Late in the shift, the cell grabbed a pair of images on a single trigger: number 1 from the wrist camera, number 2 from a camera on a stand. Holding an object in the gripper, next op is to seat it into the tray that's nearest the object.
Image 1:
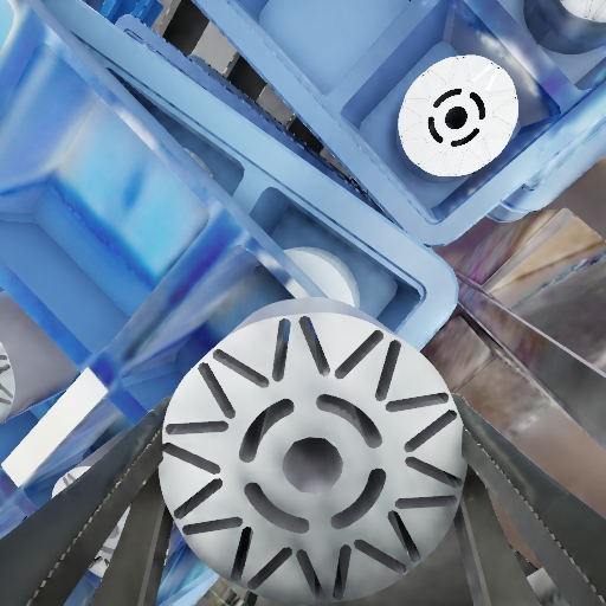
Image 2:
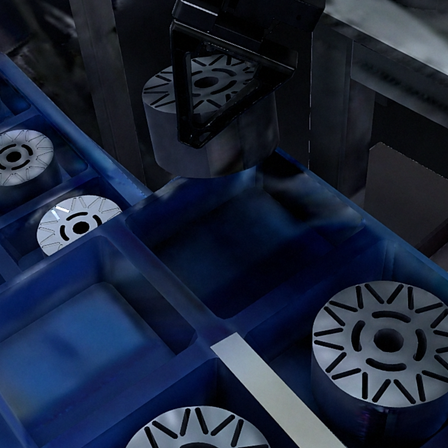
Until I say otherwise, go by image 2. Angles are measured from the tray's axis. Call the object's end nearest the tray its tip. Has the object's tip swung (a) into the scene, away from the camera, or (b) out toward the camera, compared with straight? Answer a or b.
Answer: b
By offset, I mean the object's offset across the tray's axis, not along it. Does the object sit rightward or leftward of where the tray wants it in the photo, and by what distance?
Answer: Leftward, 11 mm
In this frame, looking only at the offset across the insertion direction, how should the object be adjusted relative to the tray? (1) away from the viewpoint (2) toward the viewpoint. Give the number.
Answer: 2
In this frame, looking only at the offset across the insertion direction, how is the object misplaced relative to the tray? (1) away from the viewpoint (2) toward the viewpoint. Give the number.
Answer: 1
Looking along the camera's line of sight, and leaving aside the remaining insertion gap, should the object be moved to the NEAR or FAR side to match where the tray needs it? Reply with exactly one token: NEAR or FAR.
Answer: NEAR
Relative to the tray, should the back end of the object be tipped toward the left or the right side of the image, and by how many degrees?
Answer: Toward the right side, 4 degrees
